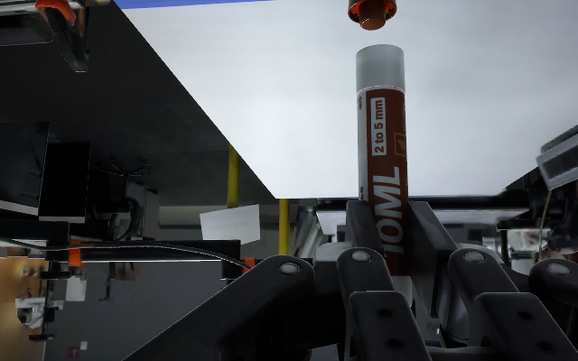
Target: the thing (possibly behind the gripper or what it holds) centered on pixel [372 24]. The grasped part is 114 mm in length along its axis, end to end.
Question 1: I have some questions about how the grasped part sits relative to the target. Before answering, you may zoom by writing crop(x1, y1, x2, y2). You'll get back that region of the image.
crop(280, 0, 490, 210)
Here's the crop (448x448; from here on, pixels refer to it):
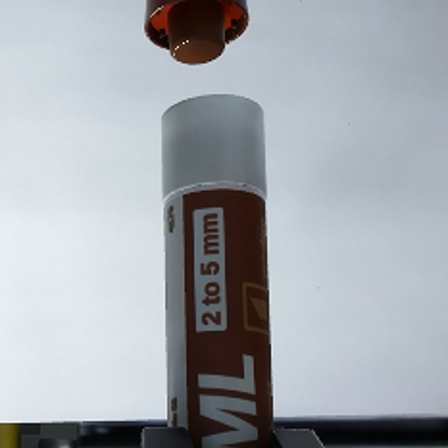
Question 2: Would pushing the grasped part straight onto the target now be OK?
No. Move the grasped part 2.1 mm left and 3.6 mm farther from the camera. Then guide it straight on.
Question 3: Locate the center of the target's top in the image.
(197, 52)
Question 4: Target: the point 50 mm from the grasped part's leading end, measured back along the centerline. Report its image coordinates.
(219, 396)
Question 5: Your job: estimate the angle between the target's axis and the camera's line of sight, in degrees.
61 deg
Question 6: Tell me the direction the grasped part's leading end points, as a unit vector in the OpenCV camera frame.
[0.01, -0.98, 0.19]
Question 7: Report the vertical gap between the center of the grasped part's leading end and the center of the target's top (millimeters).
14.5 mm
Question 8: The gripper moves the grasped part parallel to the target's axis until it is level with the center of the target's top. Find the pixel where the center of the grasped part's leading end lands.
(208, 41)
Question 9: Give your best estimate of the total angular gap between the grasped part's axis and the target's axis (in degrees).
1 deg
